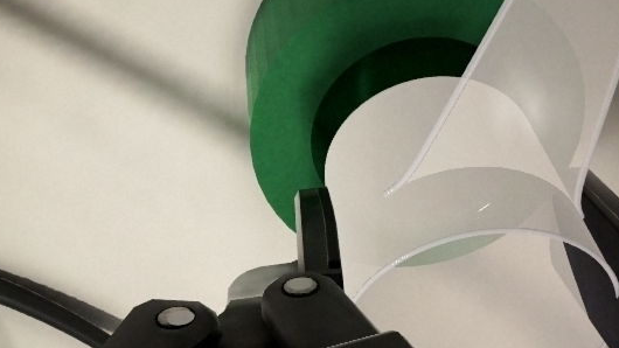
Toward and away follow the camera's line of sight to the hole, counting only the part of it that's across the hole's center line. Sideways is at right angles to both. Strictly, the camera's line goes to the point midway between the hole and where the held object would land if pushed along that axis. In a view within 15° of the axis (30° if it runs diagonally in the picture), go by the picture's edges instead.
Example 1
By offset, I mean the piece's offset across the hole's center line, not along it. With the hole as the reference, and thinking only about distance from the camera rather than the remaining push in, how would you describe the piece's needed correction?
Closer to the camera

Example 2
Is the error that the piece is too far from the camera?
Yes

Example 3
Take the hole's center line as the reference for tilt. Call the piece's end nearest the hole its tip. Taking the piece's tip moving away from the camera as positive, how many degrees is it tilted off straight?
-6°

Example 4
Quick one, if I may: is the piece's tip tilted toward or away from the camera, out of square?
Toward

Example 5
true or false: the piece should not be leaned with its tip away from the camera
false

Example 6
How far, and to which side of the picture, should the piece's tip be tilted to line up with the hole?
3° to the left

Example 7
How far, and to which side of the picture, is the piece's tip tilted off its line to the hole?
3° to the right

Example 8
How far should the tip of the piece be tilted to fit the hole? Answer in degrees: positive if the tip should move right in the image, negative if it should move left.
-3°
